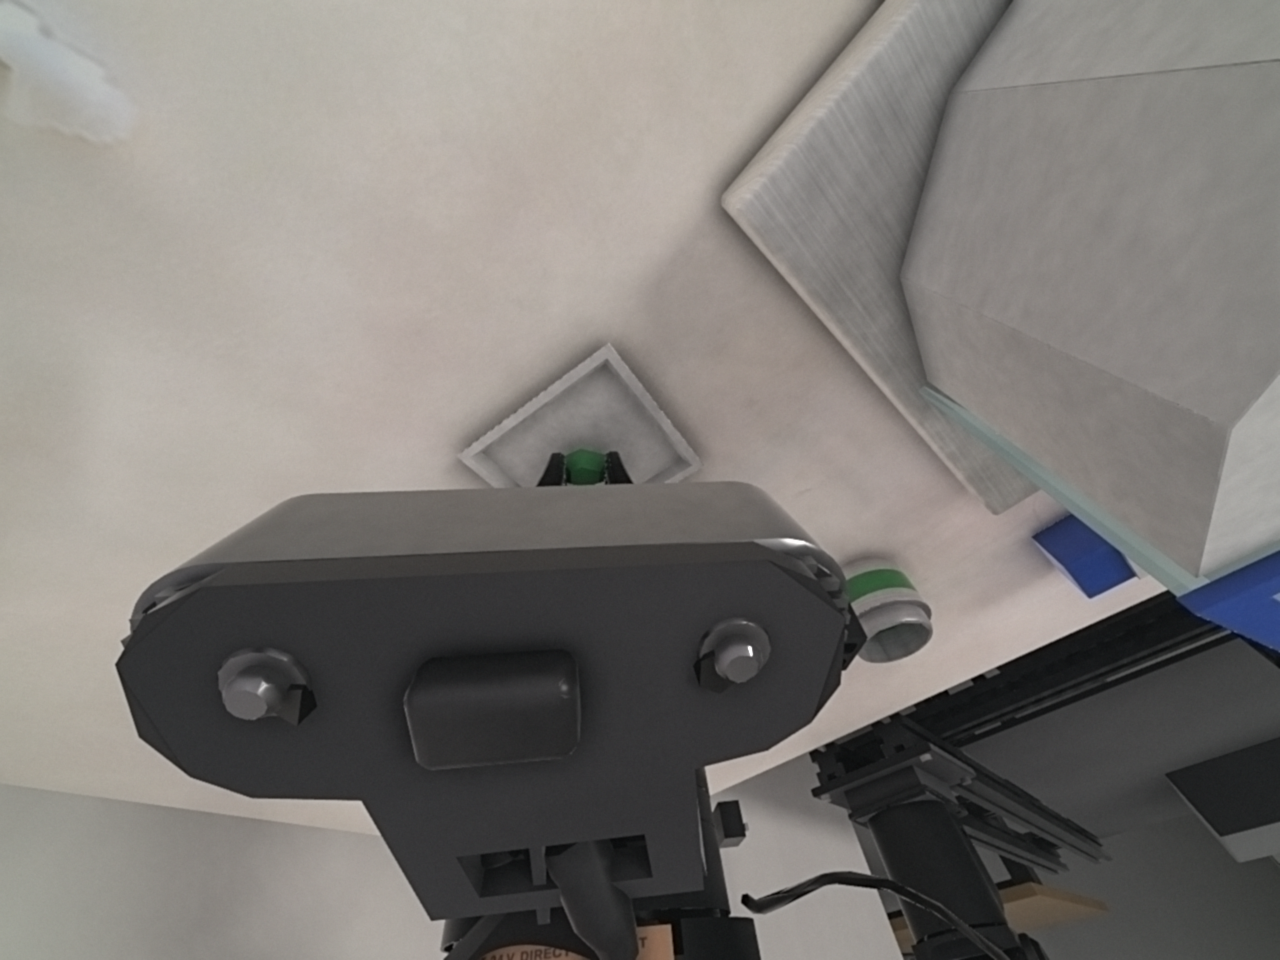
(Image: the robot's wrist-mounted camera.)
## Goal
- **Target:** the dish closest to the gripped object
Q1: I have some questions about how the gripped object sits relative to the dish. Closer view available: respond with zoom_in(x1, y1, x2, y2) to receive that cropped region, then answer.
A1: zoom_in(340, 200, 810, 670)
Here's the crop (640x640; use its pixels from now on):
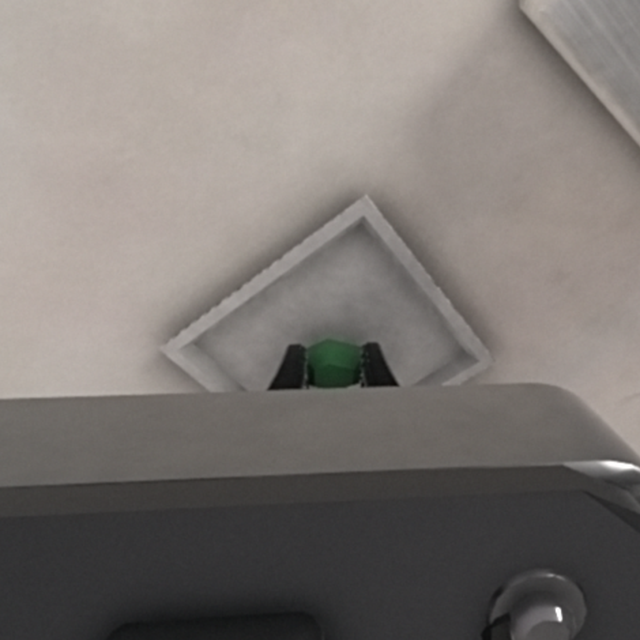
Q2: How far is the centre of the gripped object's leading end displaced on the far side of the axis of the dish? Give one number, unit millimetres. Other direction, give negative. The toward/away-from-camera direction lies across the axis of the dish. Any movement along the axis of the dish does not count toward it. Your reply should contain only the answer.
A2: -3.1
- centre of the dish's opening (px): (333,356)
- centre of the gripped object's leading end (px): (333,356)
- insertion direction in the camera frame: [-0.09, -0.60, 0.79]
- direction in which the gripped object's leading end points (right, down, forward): [-0.09, -0.54, 0.83]
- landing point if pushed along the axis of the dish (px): (333,348)
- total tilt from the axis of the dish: 4 degrees
